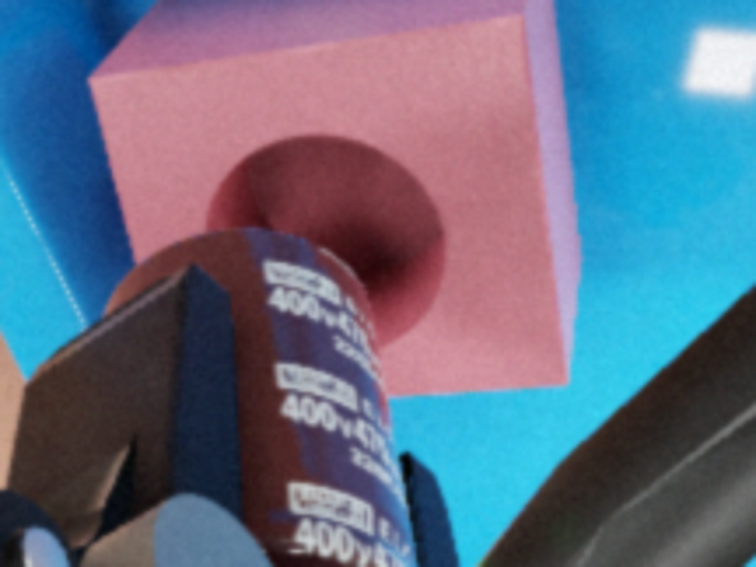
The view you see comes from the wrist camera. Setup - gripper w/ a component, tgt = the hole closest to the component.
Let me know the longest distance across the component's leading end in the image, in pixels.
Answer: 272 px
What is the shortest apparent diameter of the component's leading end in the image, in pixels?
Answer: 204 px
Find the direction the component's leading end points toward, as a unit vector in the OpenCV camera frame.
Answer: [-0.02, -0.70, 0.71]
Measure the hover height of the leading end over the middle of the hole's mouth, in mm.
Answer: 32 mm
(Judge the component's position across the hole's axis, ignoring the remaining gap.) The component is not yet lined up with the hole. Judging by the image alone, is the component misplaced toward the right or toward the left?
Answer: Toward the left
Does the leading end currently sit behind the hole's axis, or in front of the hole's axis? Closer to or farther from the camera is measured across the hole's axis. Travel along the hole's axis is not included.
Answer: In front
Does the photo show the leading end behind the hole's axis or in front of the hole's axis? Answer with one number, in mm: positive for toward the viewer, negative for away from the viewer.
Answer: 2
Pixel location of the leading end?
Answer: (236, 331)
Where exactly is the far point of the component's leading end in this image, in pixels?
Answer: (191, 424)
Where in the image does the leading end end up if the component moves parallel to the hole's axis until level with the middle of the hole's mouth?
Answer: (289, 220)
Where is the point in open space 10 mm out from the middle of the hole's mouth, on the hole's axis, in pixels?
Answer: (308, 283)
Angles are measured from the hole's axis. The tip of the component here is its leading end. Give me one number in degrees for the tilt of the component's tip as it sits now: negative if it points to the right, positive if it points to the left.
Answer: +19°
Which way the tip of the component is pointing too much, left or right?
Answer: It points too much to the left.
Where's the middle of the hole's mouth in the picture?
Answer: (322, 250)
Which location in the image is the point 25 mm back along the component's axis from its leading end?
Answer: (249, 489)
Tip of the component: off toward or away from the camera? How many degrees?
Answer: Toward, 7°
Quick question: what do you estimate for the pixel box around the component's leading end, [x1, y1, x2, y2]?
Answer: [101, 223, 372, 427]
